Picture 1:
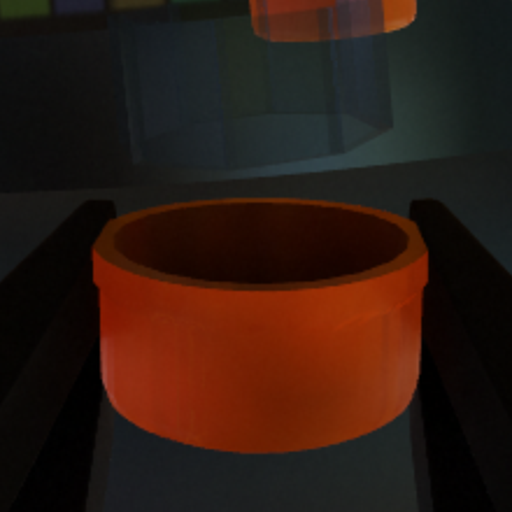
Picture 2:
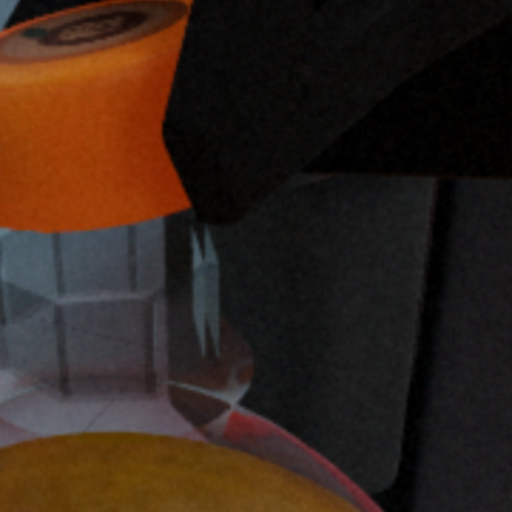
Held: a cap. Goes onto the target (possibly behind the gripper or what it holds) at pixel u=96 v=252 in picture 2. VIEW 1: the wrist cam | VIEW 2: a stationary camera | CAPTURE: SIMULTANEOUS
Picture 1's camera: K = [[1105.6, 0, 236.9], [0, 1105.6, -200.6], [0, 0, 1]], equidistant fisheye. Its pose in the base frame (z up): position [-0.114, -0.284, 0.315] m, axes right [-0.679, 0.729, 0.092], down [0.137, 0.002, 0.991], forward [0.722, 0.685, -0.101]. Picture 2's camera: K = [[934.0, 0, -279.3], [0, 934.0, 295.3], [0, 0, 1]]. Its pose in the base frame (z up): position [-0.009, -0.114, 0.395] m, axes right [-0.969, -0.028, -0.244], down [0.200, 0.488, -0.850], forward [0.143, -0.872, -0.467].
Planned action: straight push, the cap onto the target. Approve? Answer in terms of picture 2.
Not yet. Swing the cap's tail end 4.2 degrees right and 3.4 degrees closer to the camera, pivoting on its leading end. Move the cap 1.1 mm left and 2.3 mm closer to the camera. Then guide it straight on.

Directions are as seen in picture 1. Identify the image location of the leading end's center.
[260, 238]

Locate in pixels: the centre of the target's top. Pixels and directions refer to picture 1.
[253, 137]

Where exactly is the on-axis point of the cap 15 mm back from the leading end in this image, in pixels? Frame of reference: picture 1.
[260, 382]

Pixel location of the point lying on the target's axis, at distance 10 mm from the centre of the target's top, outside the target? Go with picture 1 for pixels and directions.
[263, 237]

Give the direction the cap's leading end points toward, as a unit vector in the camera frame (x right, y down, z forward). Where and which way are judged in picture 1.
[0.00, -0.99, 0.11]

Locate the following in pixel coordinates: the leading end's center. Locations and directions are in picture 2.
[101, 171]

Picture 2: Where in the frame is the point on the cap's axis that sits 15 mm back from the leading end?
[83, 43]

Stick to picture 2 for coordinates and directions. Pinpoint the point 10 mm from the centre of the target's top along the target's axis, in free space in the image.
[91, 175]

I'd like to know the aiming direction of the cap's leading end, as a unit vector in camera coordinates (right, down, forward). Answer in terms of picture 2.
[0.29, 0.87, 0.39]

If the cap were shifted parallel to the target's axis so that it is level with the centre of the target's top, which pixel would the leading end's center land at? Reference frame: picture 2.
[105, 242]

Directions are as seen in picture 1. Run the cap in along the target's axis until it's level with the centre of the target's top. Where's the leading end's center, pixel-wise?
[251, 143]
